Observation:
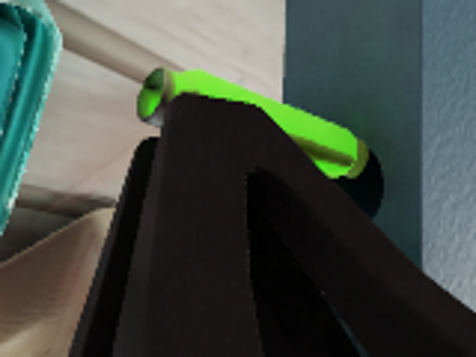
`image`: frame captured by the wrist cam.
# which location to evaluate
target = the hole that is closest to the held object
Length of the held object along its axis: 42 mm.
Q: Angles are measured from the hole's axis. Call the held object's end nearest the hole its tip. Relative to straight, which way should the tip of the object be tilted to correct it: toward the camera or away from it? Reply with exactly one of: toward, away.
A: away
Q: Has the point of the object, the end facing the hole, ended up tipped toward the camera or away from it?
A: Toward the camera
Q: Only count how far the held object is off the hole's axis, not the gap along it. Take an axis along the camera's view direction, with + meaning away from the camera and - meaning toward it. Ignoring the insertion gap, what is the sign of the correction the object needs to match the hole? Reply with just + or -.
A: +
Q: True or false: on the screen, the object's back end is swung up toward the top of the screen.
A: True
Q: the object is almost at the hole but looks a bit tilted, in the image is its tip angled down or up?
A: its tip is angled down.
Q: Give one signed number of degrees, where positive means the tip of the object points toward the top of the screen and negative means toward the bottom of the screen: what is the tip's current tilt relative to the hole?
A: -12
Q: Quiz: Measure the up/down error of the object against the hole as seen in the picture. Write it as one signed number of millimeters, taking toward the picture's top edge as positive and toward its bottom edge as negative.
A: +5 mm
